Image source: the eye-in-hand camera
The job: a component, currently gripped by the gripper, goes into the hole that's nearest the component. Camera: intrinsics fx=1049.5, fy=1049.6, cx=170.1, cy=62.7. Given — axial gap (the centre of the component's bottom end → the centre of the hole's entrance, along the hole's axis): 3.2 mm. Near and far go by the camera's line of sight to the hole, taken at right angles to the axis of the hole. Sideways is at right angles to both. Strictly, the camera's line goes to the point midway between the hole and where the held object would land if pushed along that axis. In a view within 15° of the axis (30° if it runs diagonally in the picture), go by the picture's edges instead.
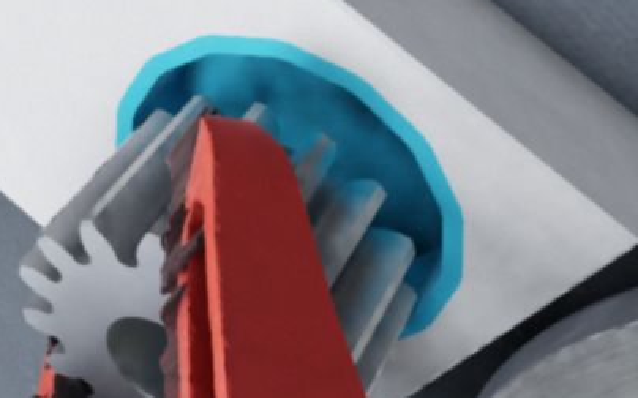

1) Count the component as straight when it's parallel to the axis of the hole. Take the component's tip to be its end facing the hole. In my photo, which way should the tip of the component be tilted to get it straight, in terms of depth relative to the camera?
Away from the camera
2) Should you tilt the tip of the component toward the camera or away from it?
away
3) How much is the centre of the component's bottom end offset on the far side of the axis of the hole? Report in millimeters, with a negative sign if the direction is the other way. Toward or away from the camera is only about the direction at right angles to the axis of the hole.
1.9
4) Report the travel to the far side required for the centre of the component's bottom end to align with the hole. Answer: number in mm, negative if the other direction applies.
-1.9
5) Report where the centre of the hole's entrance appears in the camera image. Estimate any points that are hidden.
(275, 202)
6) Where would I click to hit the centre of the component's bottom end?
(264, 228)
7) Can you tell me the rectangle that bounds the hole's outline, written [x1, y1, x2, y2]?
[130, 53, 442, 335]
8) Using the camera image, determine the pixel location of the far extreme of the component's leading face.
(210, 302)
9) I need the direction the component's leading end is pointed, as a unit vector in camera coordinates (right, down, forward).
[0.51, -0.53, 0.68]
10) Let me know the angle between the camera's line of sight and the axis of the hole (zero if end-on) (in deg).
46 degrees
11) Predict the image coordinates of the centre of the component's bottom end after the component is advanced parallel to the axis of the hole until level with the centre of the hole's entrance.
(274, 213)
